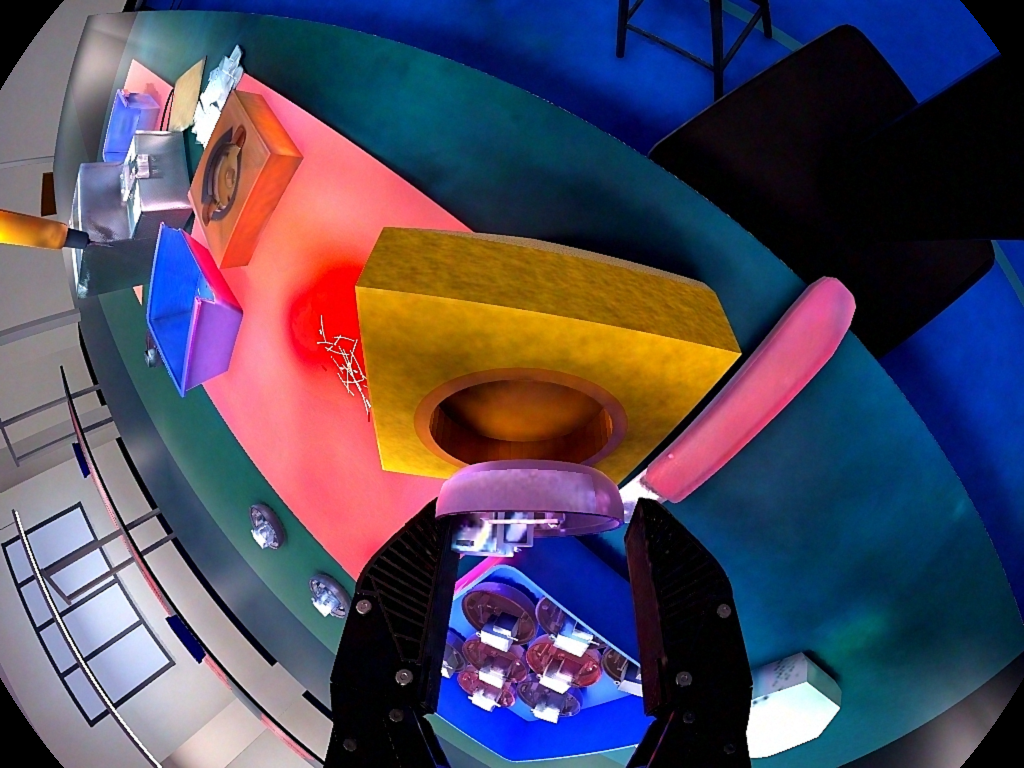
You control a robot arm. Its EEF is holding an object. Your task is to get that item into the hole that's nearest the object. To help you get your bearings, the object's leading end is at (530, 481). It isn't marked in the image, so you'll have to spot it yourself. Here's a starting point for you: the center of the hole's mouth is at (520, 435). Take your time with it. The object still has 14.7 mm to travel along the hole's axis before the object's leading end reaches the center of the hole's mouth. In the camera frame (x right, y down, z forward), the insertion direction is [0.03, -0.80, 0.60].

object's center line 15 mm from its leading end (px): (529, 523)
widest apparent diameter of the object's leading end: 159 px
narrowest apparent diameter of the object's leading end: 40 px
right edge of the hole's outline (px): (611, 435)
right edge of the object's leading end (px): (609, 482)
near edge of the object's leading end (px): (531, 457)
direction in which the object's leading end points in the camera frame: [0.04, -0.88, 0.47]
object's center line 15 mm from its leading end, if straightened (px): (530, 521)
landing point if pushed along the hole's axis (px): (530, 445)

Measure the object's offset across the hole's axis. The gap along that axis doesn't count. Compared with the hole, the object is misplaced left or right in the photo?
Right

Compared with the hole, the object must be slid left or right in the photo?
Left

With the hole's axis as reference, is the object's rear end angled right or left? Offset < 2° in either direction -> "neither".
neither

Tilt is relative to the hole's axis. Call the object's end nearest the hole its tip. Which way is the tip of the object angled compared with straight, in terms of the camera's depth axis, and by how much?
Toward the camera, 9°

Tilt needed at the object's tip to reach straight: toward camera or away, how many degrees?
Away, 9°

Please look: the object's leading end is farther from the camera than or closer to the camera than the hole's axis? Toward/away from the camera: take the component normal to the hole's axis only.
farther

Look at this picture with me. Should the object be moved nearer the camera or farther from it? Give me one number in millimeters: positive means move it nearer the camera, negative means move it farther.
+7.2 mm
